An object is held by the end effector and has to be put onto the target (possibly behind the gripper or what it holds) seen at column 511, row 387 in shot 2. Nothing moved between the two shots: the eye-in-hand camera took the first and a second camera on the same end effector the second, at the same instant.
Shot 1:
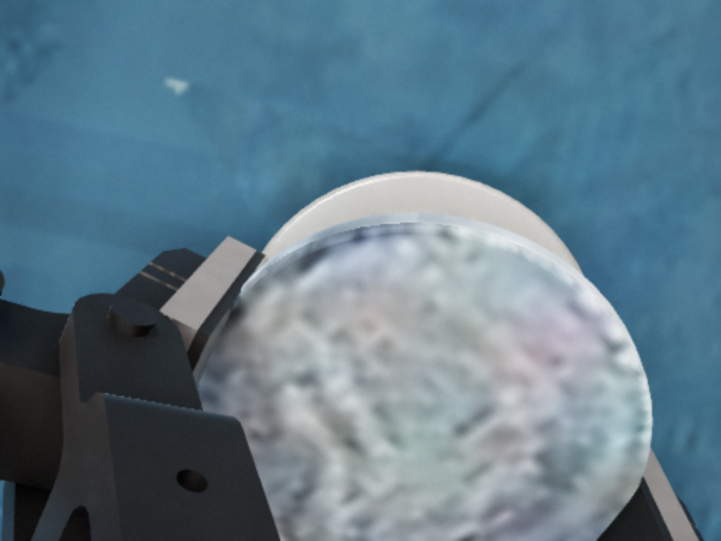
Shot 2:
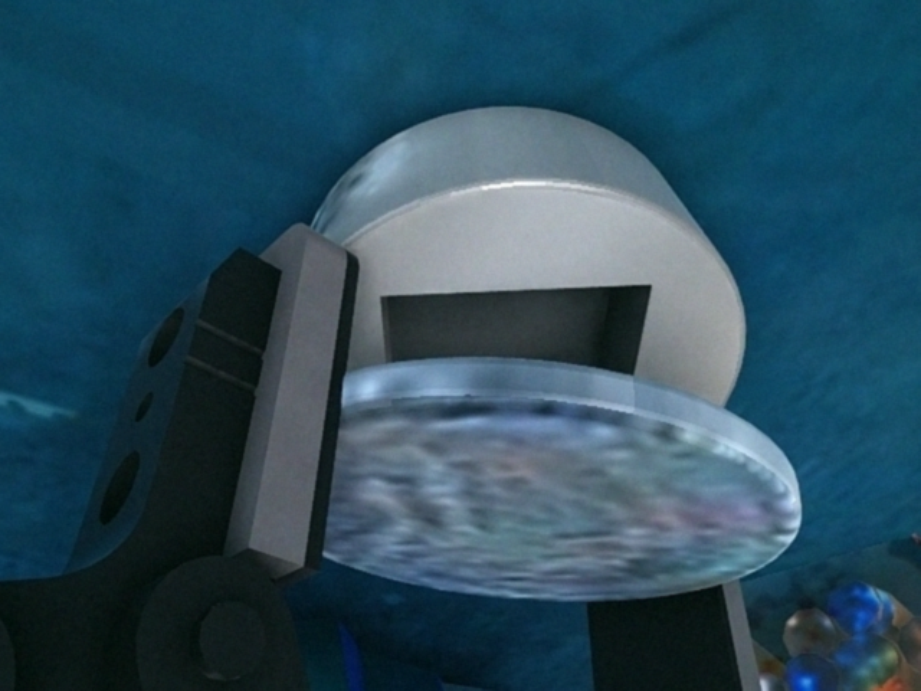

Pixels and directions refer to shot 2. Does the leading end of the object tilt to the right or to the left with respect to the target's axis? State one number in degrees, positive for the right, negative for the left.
12
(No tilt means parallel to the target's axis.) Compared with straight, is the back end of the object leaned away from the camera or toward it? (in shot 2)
Away from the camera
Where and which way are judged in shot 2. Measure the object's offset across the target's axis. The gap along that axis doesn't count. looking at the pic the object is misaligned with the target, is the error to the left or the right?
to the left
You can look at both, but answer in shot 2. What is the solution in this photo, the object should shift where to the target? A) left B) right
B
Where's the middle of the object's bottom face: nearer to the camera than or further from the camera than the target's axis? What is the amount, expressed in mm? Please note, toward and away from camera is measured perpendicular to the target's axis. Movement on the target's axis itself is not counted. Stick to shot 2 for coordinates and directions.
Further, 6 mm
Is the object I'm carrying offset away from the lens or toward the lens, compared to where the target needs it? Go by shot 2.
It's offset away from the lens.
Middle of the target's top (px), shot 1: (414, 359)
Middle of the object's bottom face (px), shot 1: (418, 416)
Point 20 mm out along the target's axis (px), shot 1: (415, 391)
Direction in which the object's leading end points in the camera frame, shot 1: [0.13, -0.41, 0.90]
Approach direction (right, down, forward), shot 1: [0.06, -0.11, 0.99]
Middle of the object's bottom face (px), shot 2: (512, 491)
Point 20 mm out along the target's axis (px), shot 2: (532, 515)
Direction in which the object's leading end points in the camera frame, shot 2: [0.10, -0.84, 0.53]
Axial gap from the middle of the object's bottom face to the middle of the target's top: 12 mm
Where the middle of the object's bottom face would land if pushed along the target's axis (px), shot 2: (502, 418)
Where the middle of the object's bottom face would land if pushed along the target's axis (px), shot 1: (417, 394)
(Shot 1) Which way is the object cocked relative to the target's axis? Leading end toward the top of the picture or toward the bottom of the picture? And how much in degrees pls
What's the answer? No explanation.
Up, 18°
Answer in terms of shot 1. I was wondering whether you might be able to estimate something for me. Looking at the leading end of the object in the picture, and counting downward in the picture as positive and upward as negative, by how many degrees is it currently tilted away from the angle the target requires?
-18°
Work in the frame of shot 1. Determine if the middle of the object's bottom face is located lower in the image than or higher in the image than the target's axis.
Lower
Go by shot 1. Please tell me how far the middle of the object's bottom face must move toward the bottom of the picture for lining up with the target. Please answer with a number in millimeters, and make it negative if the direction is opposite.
-6
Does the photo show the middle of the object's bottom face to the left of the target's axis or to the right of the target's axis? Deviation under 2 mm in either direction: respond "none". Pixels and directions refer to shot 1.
none
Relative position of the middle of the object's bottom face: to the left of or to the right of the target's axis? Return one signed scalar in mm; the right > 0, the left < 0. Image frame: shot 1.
1
